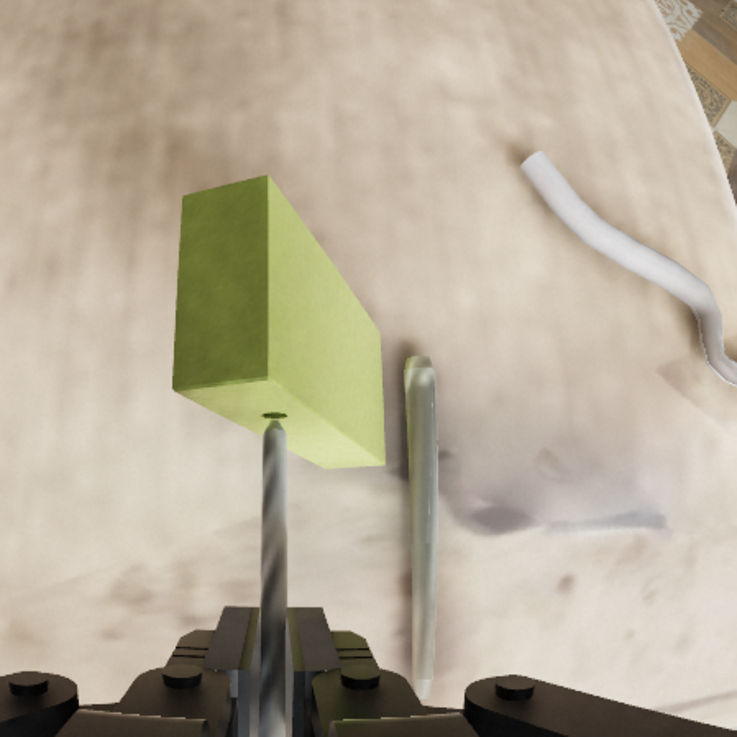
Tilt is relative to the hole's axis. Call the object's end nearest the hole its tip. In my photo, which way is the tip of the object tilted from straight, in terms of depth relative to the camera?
Away from the camera

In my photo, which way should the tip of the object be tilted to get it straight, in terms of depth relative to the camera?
Toward the camera

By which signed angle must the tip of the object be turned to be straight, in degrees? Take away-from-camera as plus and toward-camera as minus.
-14.6°
